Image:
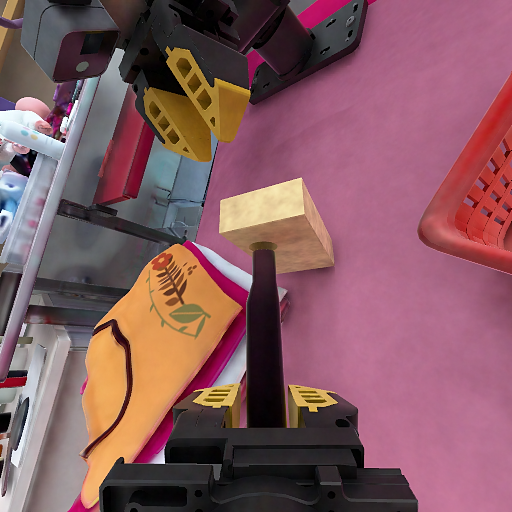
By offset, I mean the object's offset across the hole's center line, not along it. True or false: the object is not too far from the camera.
True

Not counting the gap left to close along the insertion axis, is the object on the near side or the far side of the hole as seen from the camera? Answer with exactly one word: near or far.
near

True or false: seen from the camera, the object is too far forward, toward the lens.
True
